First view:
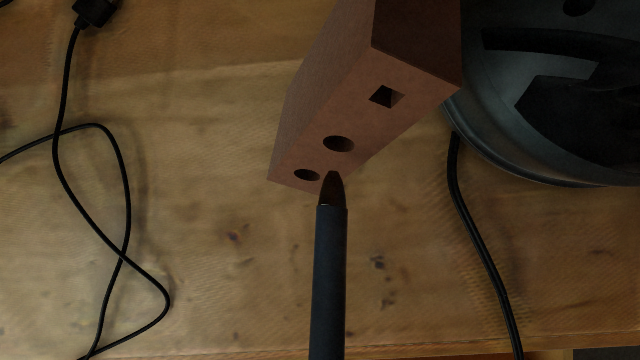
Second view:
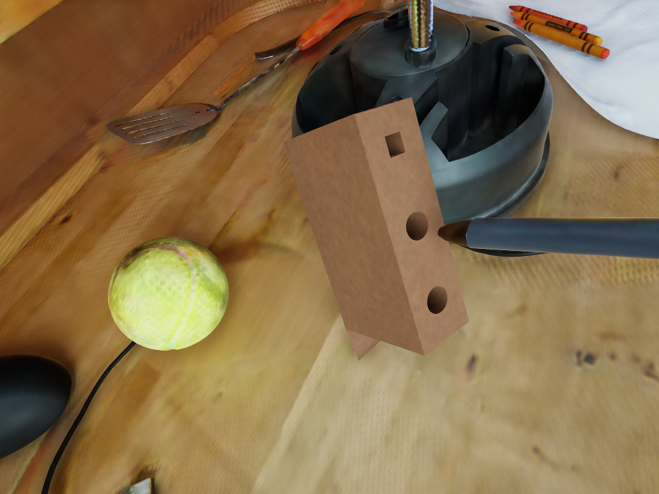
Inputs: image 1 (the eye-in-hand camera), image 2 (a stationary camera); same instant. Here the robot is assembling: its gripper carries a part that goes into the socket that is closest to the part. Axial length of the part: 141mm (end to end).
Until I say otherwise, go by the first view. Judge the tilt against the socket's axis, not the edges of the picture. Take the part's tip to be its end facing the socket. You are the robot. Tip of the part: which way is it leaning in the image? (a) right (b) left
b

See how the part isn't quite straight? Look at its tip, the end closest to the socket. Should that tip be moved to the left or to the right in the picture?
Right

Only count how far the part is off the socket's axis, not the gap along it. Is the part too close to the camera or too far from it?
Too far

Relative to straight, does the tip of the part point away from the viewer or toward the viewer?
toward
